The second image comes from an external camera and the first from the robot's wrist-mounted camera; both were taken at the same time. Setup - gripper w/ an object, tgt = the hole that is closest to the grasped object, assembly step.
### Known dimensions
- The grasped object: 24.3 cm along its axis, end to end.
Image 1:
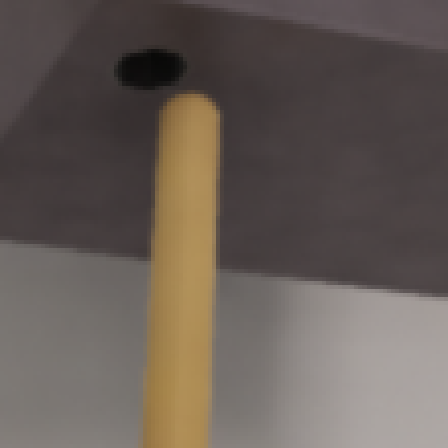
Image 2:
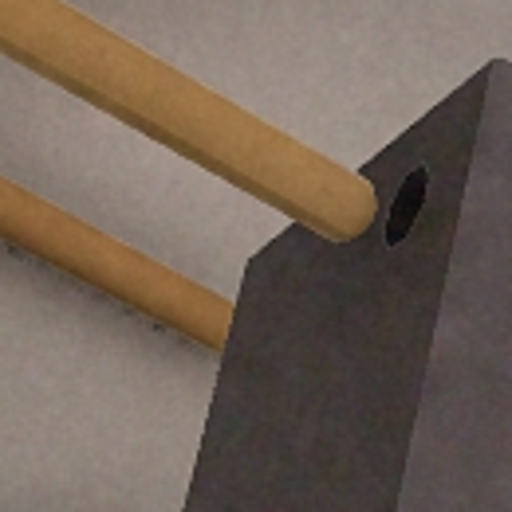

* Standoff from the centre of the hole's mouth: 3.0 mm
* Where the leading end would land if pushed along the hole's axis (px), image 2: (405, 235)
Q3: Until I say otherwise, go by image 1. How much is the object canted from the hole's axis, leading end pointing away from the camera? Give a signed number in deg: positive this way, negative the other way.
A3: +6.3
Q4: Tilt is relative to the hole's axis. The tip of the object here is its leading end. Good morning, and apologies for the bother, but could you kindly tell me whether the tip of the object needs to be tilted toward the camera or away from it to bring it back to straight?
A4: Toward
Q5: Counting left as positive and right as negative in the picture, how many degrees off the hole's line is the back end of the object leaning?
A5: 5.4°
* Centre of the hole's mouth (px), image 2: (406, 206)
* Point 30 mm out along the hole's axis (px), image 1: (170, 428)
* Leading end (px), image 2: (365, 219)
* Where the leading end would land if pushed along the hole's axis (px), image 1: (188, 67)
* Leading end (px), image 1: (190, 103)
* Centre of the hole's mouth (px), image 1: (150, 69)
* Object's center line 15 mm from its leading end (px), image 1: (182, 272)
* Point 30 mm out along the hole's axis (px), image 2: (6, 46)
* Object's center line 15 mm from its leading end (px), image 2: (177, 110)
